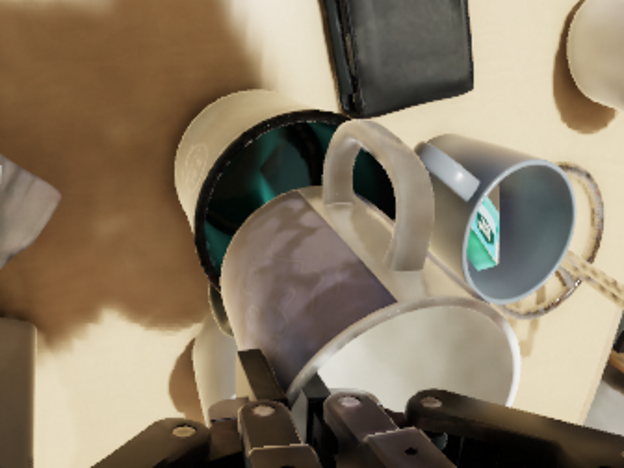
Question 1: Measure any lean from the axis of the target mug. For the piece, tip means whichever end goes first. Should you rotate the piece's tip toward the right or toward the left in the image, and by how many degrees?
Toward the left, 3°

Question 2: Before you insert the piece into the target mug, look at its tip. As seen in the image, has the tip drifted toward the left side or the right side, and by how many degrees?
The right side, 3 degrees

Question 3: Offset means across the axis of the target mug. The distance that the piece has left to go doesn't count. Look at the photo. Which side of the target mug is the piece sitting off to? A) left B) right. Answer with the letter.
A

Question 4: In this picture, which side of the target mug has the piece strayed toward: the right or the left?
It has strayed toward the left.

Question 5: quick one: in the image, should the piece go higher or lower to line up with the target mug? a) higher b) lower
a

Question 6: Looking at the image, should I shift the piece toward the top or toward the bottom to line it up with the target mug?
Shift it toward the top of the image.
